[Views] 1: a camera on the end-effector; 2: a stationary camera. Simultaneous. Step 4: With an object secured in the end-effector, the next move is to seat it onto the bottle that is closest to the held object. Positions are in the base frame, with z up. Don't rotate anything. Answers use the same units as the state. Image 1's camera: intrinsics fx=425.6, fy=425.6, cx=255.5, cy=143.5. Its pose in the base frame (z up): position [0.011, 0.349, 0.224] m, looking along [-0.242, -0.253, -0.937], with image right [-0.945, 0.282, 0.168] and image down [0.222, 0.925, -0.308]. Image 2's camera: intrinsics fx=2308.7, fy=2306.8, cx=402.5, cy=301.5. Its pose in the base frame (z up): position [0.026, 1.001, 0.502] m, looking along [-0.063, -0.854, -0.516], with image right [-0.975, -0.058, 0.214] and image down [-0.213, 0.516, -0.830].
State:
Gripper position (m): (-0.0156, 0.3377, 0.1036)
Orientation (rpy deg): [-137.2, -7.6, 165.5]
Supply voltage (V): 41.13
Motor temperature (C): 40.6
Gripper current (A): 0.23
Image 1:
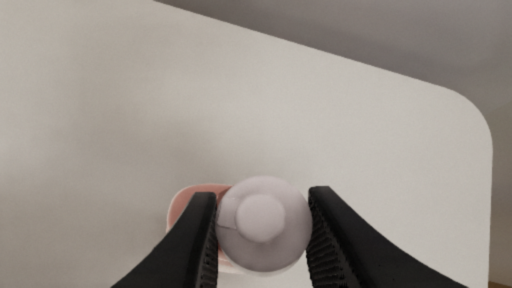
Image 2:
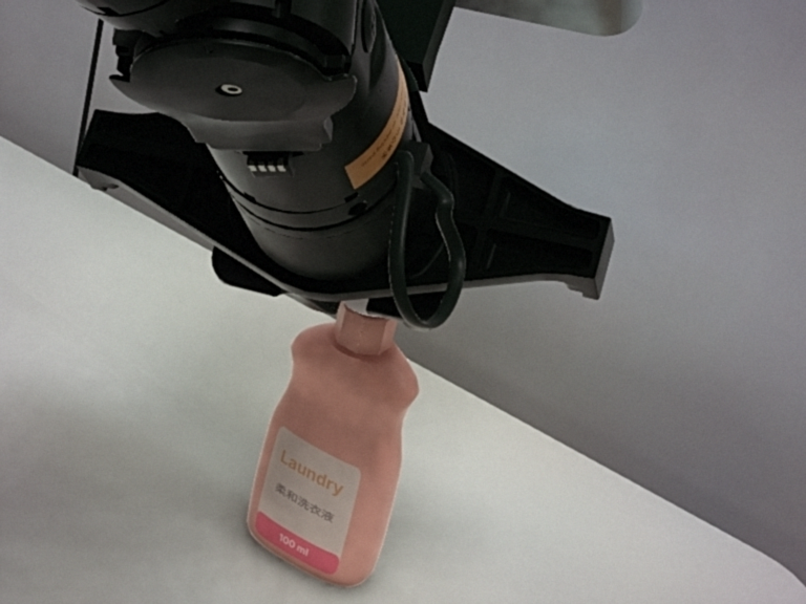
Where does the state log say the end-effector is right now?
(-0.0156, 0.3377, 0.1036)

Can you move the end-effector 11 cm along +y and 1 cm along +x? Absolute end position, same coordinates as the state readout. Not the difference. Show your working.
Now at (-0.0156, 0.3377, 0.1036)
Move by (0.0100, 0.1100, 0.0000)
x: -0.0156 + 0.0100 = -0.0056
y: 0.3377 + 0.1100 = 0.4477
z: 0.1036 + 0.0000 = 0.1036
Answer: (-0.0056, 0.4477, 0.1036)

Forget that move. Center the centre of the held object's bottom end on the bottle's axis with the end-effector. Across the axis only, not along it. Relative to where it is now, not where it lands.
(0.0022, -0.0072, 0.0000)

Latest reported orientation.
[-137.2, -7.6, 165.5]
